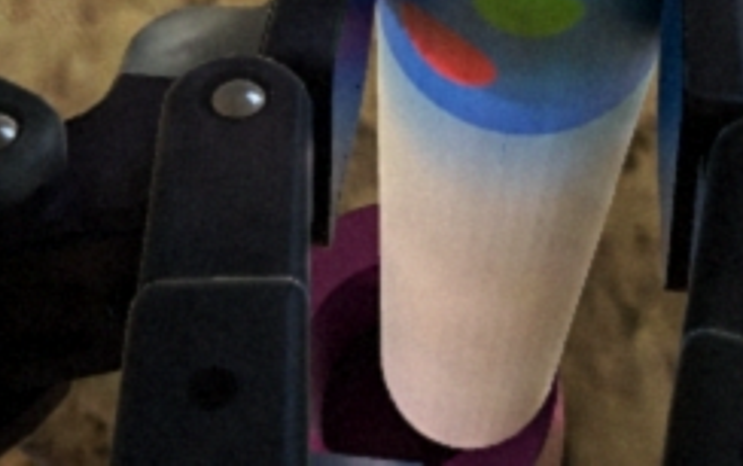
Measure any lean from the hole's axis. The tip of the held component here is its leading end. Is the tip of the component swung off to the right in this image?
No.

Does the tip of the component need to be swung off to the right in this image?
Yes.

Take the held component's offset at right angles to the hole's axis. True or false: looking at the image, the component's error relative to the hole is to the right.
True

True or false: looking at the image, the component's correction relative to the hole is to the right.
False

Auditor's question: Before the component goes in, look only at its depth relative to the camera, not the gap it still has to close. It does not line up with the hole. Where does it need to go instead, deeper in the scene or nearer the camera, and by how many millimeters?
Deeper in the scene, 4 mm

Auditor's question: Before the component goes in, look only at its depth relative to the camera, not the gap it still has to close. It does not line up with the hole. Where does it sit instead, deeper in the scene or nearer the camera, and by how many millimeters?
Nearer the camera, 4 mm

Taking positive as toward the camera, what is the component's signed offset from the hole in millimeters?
+4 mm

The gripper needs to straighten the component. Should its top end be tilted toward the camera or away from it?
away
